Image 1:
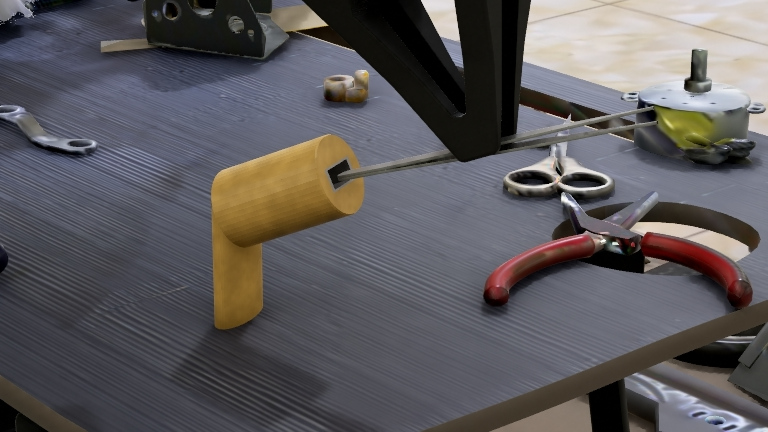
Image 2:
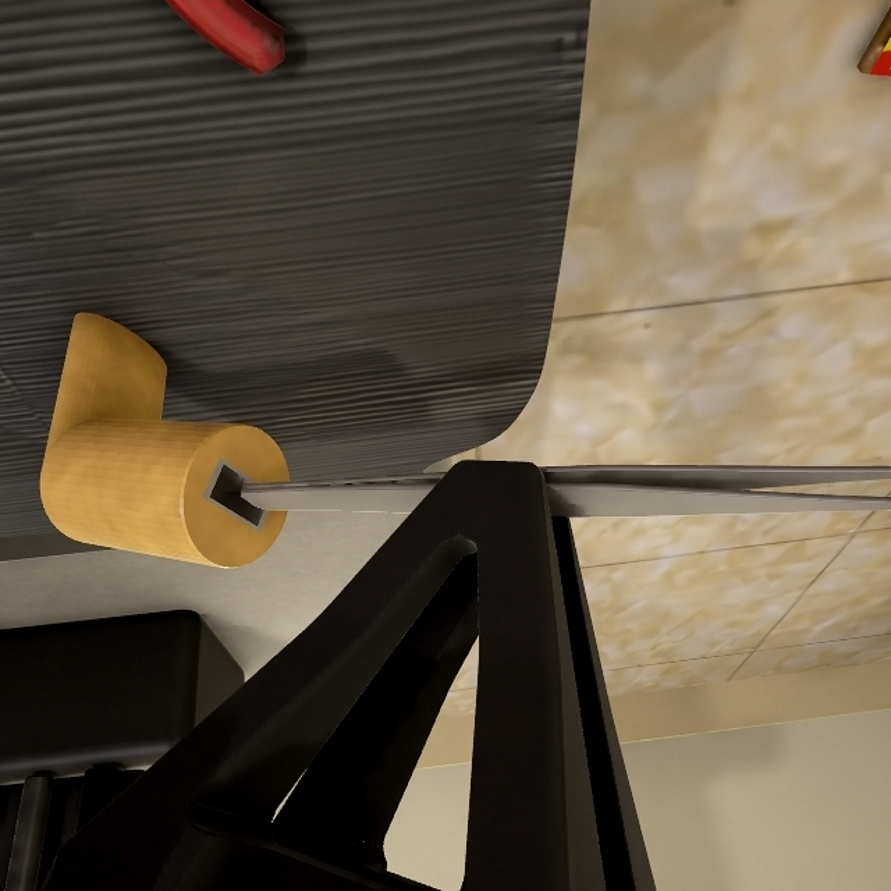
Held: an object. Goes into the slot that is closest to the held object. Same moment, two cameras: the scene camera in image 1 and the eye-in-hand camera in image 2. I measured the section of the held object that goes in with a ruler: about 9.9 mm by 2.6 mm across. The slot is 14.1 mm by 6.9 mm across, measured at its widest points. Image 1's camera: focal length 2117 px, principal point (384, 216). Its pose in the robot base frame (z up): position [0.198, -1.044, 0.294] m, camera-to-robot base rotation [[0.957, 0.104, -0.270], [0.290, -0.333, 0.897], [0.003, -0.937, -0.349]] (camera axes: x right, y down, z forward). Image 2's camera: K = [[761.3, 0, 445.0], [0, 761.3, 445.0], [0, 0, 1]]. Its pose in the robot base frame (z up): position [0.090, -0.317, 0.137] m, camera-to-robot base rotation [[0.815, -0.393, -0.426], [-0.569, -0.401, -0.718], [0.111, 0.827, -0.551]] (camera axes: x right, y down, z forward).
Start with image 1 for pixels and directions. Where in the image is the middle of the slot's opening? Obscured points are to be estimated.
(340, 174)
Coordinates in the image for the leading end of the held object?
(340, 176)
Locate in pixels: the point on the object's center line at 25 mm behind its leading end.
(404, 164)
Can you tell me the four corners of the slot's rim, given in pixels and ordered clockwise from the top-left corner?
(327, 170), (346, 159), (353, 177), (335, 189)
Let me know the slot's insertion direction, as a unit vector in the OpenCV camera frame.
[-0.82, 0.26, 0.50]
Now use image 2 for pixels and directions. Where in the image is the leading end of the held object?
(249, 497)
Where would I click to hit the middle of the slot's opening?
(241, 496)
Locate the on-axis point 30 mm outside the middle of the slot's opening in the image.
(363, 509)
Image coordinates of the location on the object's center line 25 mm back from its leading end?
(354, 495)
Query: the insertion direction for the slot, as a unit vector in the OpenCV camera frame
[-0.85, -0.04, 0.52]
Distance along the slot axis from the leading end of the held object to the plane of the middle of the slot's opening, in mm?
0.6 mm
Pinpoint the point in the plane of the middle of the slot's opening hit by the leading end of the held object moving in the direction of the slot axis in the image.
(247, 496)
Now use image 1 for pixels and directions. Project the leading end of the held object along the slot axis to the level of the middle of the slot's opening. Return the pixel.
(339, 177)
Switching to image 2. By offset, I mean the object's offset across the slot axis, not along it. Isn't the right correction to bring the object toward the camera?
Yes
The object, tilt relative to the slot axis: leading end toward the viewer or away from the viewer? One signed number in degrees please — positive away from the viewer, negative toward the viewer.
-2.6
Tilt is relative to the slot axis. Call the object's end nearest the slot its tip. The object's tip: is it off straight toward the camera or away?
Toward, by 2.6°.
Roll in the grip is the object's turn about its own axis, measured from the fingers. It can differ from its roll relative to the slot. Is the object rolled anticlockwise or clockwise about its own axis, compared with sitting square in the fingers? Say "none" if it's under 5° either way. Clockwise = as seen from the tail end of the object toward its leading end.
none
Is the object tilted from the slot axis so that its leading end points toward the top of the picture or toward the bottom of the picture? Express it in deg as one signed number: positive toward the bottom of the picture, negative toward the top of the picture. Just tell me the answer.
+5.5
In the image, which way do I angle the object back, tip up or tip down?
Tip up
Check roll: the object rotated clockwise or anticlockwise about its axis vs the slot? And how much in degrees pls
clockwise, 1.8°
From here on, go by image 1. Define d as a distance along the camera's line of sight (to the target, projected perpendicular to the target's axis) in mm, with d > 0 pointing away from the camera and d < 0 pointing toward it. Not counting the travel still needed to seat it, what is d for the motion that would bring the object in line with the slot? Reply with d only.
1.4
